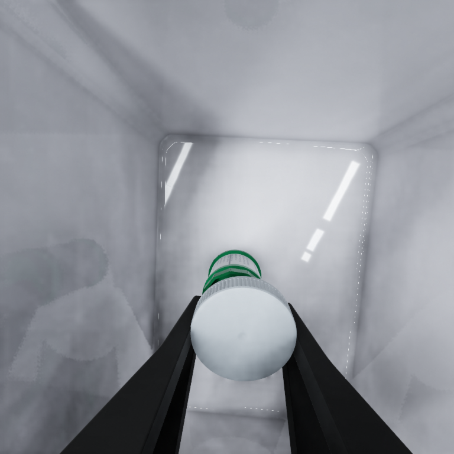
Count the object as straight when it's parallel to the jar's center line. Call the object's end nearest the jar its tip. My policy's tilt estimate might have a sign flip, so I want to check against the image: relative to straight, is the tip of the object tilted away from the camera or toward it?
The tip is tilted toward the camera.

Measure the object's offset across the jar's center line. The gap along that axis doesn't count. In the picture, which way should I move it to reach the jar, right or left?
left

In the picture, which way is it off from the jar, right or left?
right

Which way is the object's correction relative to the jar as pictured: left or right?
Left

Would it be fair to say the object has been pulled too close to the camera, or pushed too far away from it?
pulled

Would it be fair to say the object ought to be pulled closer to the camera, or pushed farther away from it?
pushed

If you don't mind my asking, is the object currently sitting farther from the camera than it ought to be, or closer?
closer
